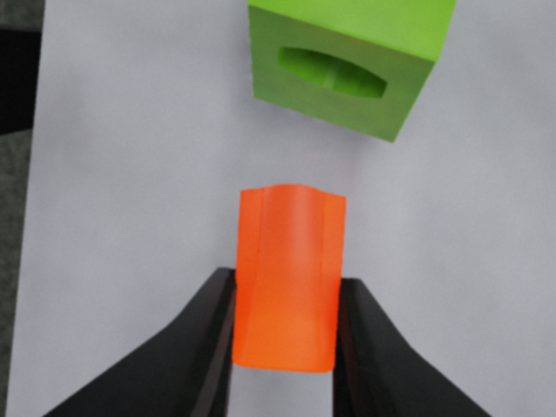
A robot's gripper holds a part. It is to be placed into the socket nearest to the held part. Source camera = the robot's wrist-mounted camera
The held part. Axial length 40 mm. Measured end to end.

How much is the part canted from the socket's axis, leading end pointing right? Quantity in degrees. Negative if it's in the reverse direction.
-16
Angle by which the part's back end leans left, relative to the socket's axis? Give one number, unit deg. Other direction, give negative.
-16
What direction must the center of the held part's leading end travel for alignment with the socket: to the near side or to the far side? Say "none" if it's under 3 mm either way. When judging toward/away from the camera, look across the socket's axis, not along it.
near side
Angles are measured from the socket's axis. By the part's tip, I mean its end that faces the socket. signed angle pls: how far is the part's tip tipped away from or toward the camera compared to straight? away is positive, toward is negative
-15°
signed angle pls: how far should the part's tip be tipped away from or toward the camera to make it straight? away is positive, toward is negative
+15°
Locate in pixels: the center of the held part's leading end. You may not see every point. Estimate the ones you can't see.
x=294, y=184
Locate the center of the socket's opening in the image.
x=330, y=73
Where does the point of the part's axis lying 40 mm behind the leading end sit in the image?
x=282, y=362
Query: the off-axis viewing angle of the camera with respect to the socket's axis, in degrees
64°
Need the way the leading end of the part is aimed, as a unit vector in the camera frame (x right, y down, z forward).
[0.07, -1.00, 0.07]
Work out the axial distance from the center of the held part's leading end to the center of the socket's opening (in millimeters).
25.4 mm
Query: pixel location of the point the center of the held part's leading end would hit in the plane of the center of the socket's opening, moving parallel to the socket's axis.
x=328, y=88
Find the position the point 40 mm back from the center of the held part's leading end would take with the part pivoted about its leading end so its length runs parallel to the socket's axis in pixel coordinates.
x=232, y=357
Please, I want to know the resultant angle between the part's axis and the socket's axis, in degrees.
22°
